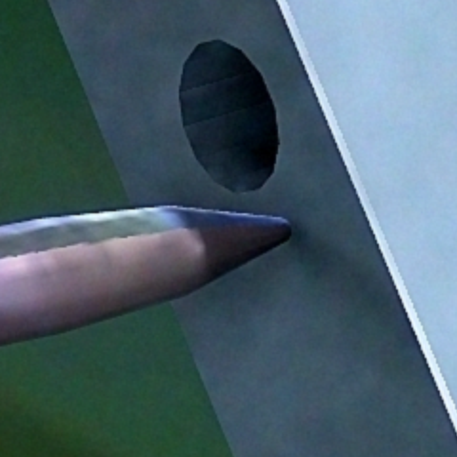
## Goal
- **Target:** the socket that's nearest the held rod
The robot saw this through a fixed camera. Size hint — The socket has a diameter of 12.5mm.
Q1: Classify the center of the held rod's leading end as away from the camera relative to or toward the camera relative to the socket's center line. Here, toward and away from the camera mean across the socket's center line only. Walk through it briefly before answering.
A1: Leading end at (282, 230), socket at (228, 117)
Gap along the axis ≈ 0.5 mm
Pushed straight in, it lands at (287, 228)
Its miss has a component of 23.7 px toward the camera
Scale that way ≈ 7.52 px/mm
Offset = 23.7 / 7.52 = 3.2 mm
Final answer: toward

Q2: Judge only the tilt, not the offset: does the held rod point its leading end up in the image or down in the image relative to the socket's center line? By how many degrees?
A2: down, 5 degrees

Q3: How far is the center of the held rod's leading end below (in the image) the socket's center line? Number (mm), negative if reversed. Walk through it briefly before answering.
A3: Leading end at (282, 230), socket at (228, 117)
Gap along the axis ≈ 0.5 mm
Pushed straight in, it lands at (287, 228)
Its miss has a component of 123.9 px down in the image
Scale that way ≈ 12.94 px/mm
Offset = 123.9 / 12.94 = 9.6 mm
Final answer: 9.6

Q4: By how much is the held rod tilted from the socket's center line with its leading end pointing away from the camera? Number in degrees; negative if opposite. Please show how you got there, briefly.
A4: If it were straight, the held rod would be seen about 54° from end-on
It's seen about 45° from end-on
Its rear end leans 54 - 45 = 9° toward the camera, so its leading end points away from the camera
Final answer: 9
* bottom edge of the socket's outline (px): (251, 194)
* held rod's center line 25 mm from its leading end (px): (41, 278)
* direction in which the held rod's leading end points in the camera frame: [0.69, -0.12, 0.71]
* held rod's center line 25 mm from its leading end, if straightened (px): (18, 315)
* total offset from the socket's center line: 10.1 mm
